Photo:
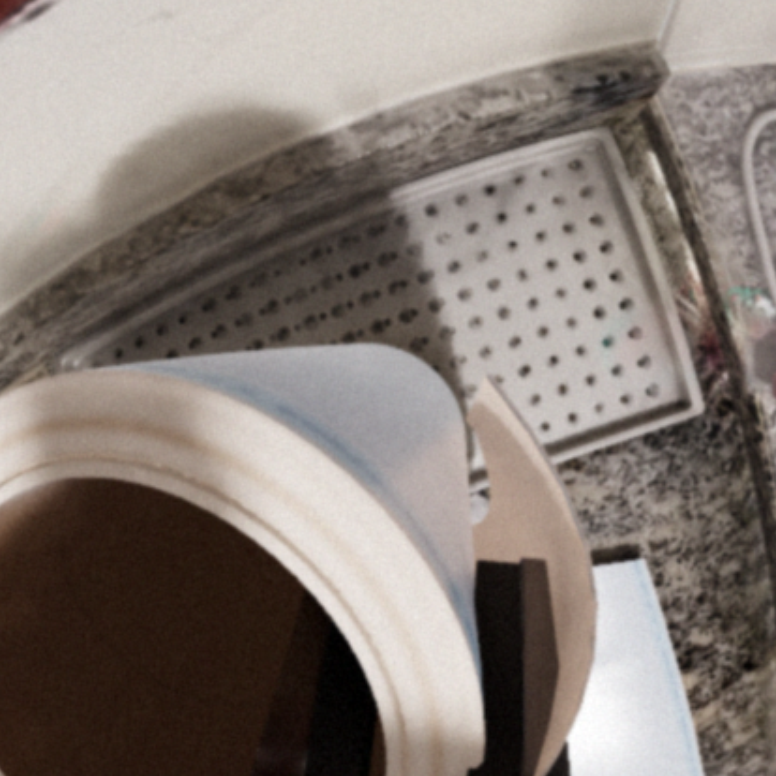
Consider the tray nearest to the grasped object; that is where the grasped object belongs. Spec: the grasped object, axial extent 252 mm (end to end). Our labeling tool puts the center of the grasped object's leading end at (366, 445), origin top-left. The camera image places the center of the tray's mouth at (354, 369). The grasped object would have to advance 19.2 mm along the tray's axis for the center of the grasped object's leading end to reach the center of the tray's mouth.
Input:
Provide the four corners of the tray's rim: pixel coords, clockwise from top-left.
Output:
(60, 361), (598, 135), (691, 409), (161, 597)
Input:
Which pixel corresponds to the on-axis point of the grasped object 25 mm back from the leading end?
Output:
(358, 454)
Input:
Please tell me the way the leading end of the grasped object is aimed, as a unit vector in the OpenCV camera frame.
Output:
[0.02, -0.30, 0.95]
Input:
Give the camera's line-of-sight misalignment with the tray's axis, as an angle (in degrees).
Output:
9
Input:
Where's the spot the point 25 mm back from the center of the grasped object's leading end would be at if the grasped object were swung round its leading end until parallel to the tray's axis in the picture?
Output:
(359, 453)
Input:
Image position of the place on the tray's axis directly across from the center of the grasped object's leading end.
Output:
(348, 370)
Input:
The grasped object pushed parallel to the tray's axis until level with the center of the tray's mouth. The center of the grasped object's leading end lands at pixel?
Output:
(370, 440)
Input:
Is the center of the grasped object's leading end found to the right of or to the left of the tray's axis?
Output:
Right
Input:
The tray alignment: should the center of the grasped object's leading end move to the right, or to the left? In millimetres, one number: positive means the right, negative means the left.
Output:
-8.3
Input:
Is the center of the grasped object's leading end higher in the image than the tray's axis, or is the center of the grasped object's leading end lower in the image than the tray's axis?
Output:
Lower
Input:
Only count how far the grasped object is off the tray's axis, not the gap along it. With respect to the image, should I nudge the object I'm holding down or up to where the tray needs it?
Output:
up
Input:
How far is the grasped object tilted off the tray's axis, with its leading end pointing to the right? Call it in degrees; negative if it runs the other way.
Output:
1
